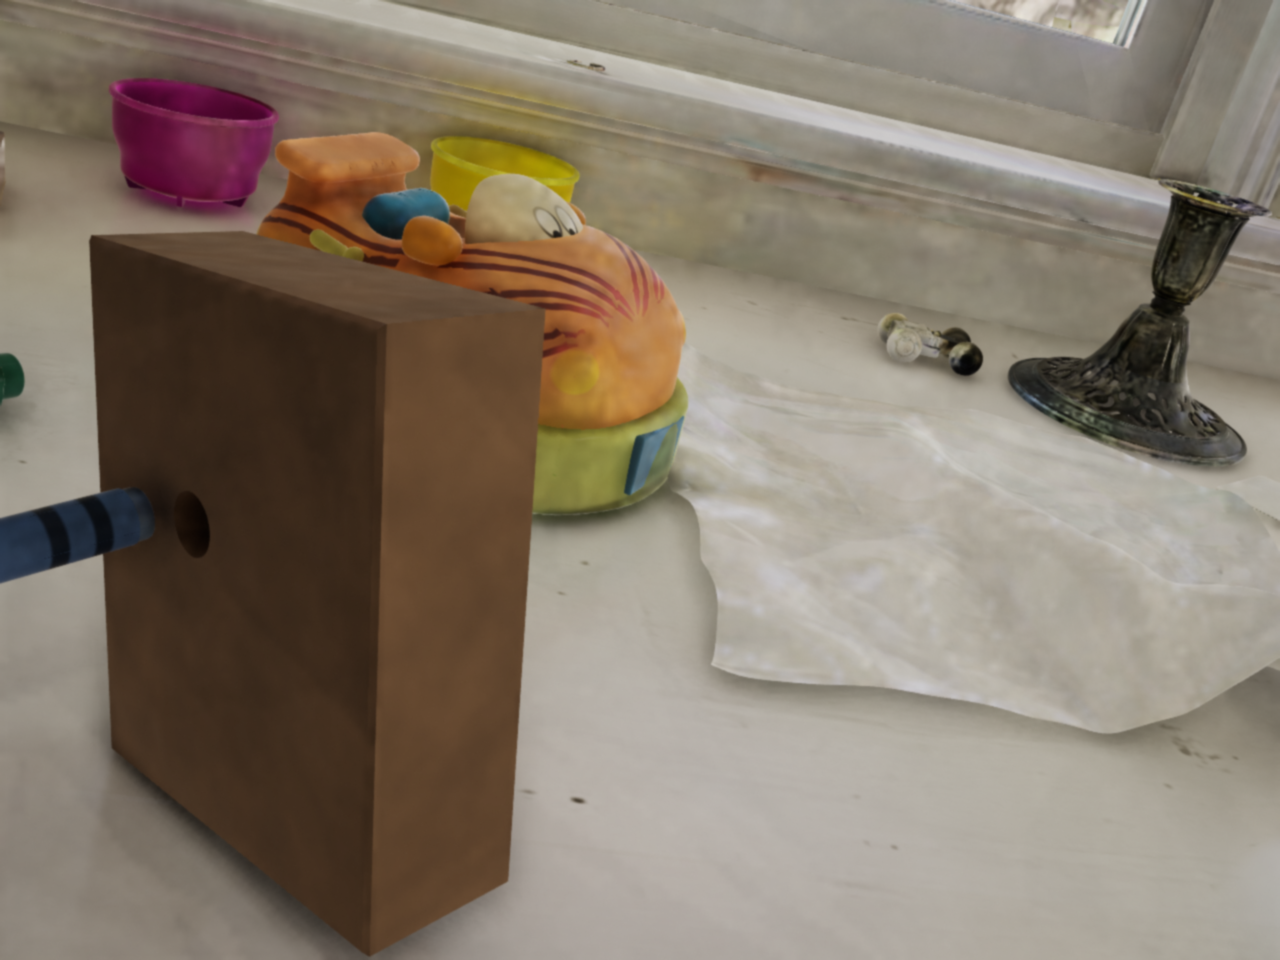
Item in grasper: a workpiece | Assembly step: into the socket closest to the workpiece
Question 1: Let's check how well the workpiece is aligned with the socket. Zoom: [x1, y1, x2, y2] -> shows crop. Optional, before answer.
[0, 310, 300, 610]
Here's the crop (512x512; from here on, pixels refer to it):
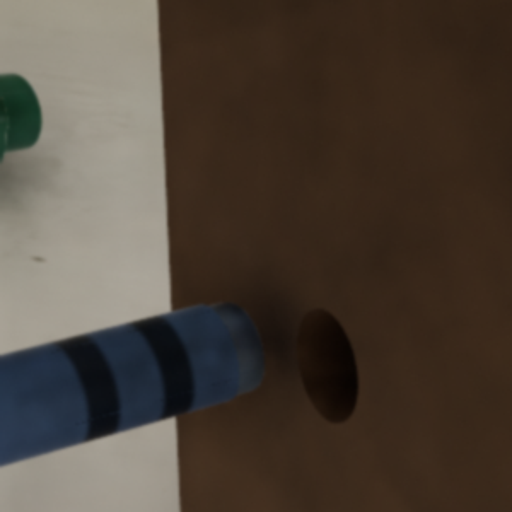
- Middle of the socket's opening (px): (327, 366)
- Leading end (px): (243, 344)
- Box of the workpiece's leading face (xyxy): [219, 299, 268, 389]
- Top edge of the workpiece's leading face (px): (230, 299)
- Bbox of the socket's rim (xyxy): [297, 308, 358, 423]
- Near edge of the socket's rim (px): (355, 360)
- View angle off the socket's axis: 63 deg
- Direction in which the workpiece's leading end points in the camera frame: [0.66, -0.24, 0.72]
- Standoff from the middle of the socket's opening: 3 mm
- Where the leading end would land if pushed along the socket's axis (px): (277, 338)
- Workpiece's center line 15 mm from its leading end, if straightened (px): (52, 382)
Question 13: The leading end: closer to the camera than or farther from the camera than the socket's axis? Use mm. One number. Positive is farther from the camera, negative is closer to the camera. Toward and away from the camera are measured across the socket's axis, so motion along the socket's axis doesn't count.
7
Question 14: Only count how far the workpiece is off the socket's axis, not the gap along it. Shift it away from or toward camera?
Toward
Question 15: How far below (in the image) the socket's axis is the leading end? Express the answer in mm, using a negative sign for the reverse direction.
-3
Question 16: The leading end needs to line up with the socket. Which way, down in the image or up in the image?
Down
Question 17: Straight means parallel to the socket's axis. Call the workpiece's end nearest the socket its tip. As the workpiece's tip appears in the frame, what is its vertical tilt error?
Tip tilted up
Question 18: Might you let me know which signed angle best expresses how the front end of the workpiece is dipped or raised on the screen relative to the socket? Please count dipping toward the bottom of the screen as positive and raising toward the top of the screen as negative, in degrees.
-4°
